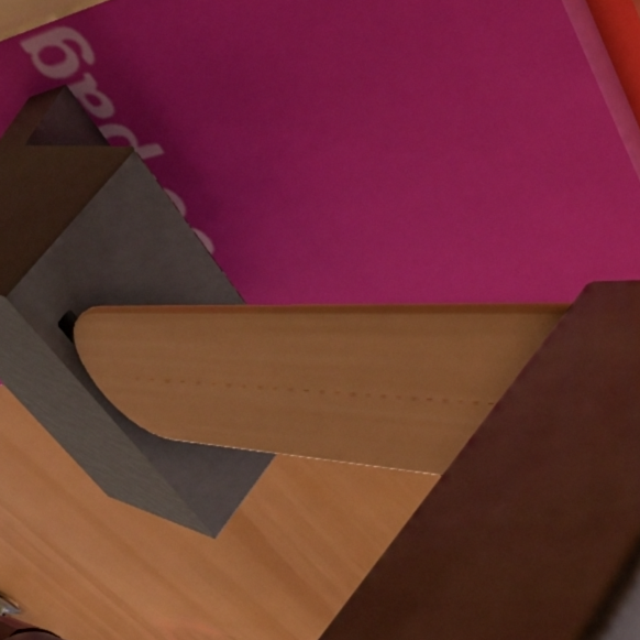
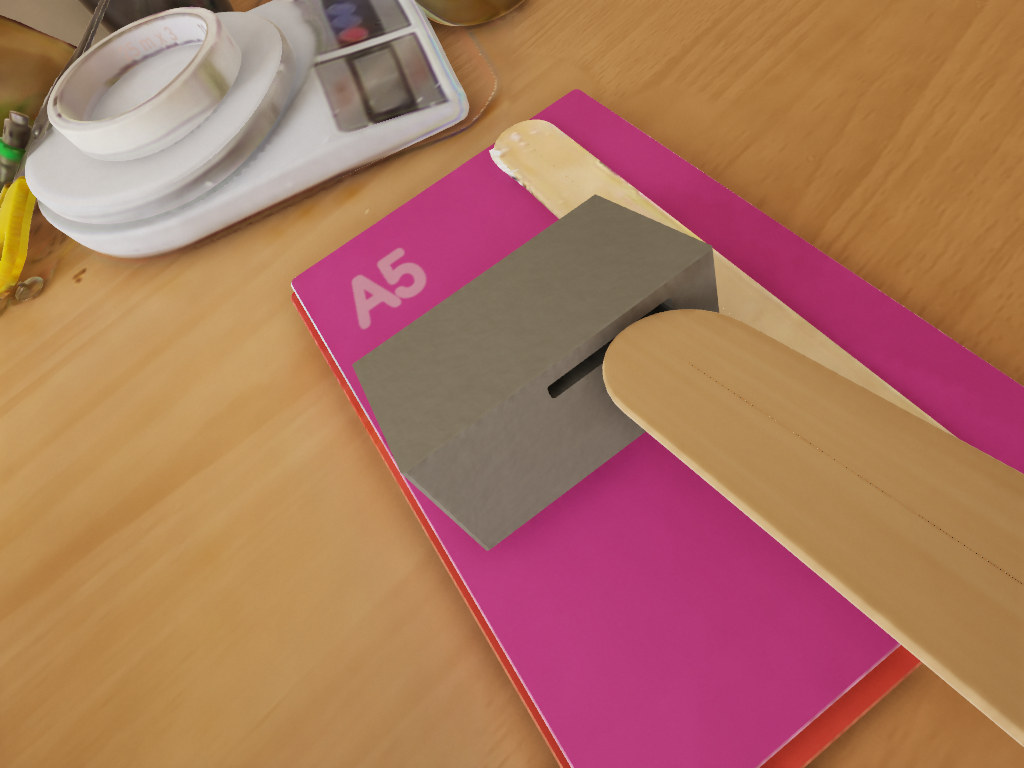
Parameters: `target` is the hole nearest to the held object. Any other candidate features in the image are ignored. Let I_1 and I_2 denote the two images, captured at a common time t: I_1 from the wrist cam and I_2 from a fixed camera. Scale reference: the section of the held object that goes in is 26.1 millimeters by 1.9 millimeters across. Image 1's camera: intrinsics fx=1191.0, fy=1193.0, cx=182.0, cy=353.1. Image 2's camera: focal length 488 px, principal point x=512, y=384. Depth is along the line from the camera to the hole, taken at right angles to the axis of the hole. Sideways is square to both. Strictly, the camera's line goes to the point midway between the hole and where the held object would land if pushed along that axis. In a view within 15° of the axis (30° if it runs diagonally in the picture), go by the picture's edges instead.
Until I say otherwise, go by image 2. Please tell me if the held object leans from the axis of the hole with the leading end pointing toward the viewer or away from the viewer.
toward
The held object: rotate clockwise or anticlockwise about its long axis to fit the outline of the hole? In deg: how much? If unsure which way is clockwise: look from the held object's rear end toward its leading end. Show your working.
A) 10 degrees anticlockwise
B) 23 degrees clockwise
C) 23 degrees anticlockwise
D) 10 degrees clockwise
Across its leading end, its midline runs from x=603, y=344 to x=656, y=311
Matched to the hole, that would run from x=603, y=349 to x=656, y=306
So it's rolled about 10° clockwise
Final answer: A
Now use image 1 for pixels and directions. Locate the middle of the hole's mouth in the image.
x=110, y=371
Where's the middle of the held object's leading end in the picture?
x=91, y=371
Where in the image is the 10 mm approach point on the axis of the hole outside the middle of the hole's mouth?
x=145, y=381
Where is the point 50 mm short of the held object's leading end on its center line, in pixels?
x=306, y=388
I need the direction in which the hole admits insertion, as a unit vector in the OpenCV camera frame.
[-0.62, -0.14, 0.77]
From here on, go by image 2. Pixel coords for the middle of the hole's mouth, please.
x=611, y=348
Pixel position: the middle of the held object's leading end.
x=630, y=327
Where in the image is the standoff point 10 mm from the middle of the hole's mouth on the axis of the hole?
x=648, y=377
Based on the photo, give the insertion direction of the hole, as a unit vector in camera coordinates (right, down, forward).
[-0.46, -0.53, 0.71]
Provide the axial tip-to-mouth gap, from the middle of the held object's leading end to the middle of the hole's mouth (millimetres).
1.3 mm
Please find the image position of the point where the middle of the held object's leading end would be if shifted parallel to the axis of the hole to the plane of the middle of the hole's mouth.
x=625, y=324
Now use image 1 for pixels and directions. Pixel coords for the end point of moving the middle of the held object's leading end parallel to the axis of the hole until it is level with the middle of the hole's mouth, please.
x=86, y=369
